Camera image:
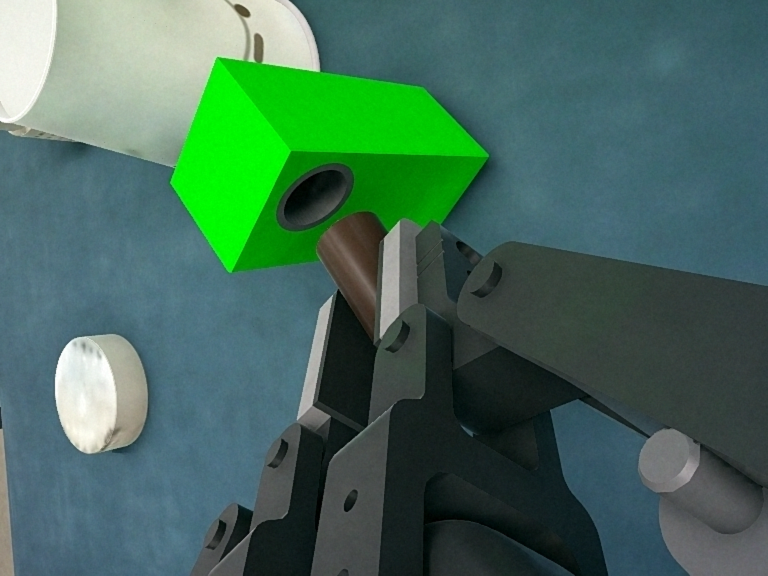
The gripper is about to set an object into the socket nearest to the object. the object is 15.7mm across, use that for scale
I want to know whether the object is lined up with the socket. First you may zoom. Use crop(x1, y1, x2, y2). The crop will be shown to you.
crop(260, 120, 460, 320)
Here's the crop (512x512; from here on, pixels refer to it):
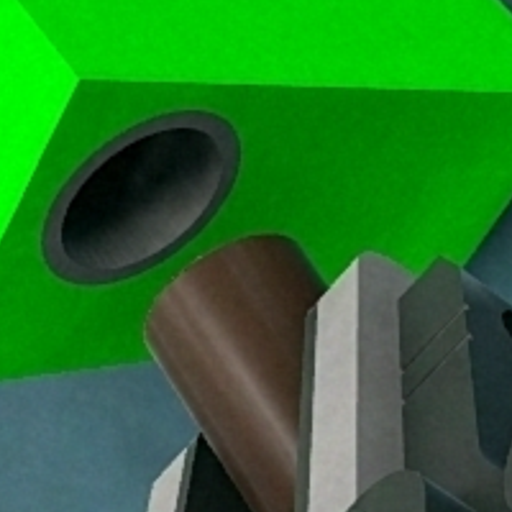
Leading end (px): [224, 296]
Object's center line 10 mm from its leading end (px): [281, 384]
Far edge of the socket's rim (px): [174, 240]
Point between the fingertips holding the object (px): [355, 470]
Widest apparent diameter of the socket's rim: 187 px
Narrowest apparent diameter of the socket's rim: 104 px
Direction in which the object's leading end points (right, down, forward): [-0.50, -0.77, 0.40]
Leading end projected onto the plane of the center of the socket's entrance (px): [144, 193]
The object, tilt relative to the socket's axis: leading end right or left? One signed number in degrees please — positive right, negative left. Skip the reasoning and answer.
4
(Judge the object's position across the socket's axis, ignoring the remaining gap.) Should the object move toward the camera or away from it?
away
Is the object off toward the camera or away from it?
toward
